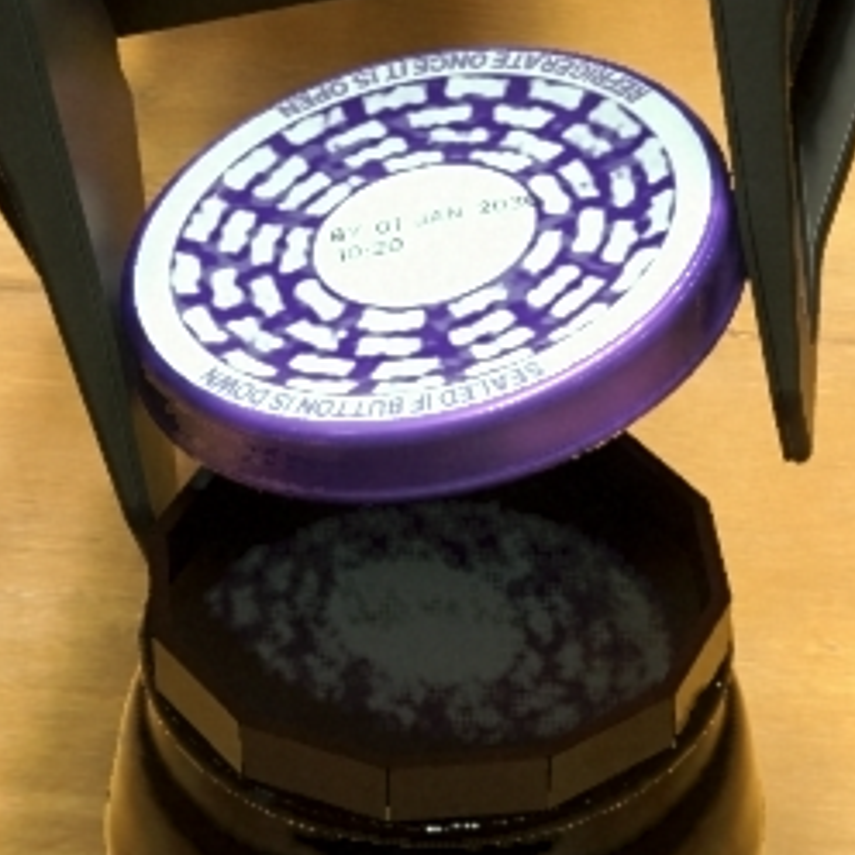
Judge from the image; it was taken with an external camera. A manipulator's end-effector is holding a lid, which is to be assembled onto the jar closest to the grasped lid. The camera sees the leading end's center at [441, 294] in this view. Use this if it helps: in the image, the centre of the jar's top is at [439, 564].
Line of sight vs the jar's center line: 49°

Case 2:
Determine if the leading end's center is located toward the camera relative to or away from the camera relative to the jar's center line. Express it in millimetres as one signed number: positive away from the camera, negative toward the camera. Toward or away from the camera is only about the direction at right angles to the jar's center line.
30.4
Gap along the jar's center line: 11.7 mm

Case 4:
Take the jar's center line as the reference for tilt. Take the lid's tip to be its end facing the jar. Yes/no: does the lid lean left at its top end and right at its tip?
yes

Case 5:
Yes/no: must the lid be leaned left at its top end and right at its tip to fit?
no
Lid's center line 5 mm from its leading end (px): [430, 257]
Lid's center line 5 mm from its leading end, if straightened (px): [441, 256]
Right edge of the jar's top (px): [732, 565]
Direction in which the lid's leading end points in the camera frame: [0.14, 0.72, 0.68]

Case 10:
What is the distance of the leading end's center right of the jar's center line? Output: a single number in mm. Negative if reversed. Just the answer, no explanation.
0.1

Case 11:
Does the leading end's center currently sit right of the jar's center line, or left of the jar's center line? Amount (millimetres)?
Right, 0.1 mm

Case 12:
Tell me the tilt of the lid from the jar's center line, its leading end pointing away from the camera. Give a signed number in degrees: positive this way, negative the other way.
1
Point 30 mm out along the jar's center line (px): [439, 331]
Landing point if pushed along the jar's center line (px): [440, 380]
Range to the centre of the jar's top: 37.0 cm
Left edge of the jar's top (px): [140, 563]
